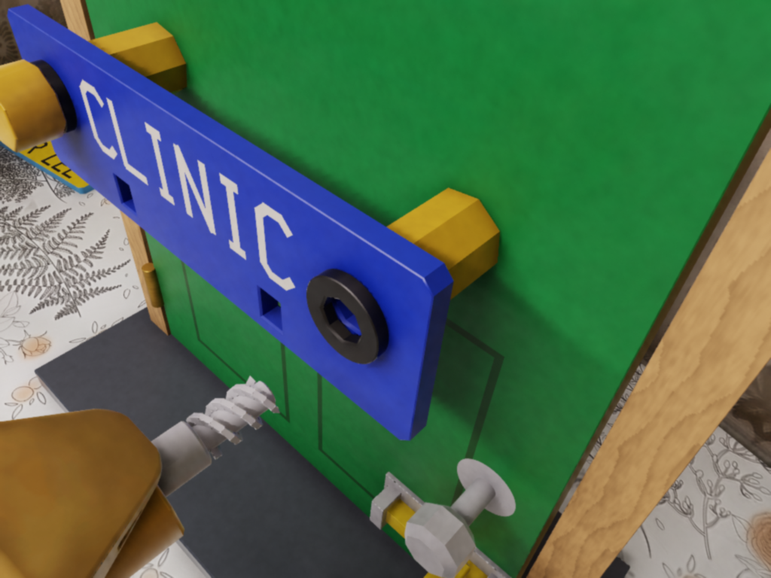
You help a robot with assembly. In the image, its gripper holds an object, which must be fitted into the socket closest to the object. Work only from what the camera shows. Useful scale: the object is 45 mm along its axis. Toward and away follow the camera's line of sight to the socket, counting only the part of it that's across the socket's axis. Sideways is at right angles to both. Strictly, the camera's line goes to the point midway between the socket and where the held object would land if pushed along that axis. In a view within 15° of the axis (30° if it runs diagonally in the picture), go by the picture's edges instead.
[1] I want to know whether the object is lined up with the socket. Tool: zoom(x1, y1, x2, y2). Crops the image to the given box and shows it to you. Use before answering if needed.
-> zoom(110, 180, 410, 480)
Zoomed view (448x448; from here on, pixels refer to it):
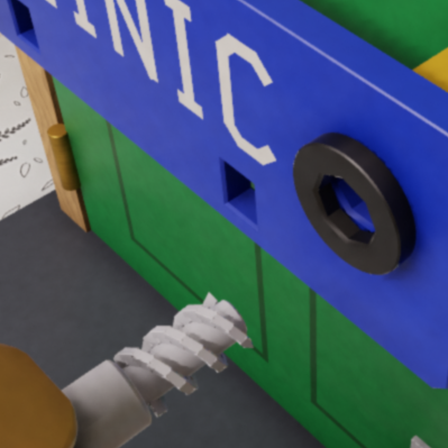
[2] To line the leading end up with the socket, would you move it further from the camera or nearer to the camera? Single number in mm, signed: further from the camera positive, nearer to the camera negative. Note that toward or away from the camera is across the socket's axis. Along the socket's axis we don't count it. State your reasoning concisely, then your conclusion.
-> Leading end at (235, 316), socket at (343, 211)
Gap along the axis ≈ 24.2 mm
Pushed straight in, it lands at (356, 228)
Its miss has a component of 0.5 px nearer to the camera
Scale that way ≈ 3.1 px/mm
Offset = 0.5 / 3.1 = 0.2 mm
Answer: 0.2
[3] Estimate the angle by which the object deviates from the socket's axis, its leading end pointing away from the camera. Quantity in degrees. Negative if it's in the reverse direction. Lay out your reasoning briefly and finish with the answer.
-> Leading end at (235, 316)
20 mm back along its center line: (111, 403)
If it were straight, that would be at (115, 404)
The difference has a component of 3.0 px further from the camera
At about 1.67 px/mm, that's 3.0 / 1.67 = 1.8 mm
Its back end leans asin(1.8 / 20) = 5° that way, so its leading end points nearer to the camera
Answer: -5
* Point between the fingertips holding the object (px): (51, 402)
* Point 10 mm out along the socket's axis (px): (296, 245)
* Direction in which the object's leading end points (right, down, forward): [0.72, -0.49, 0.48]
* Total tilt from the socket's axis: 5°
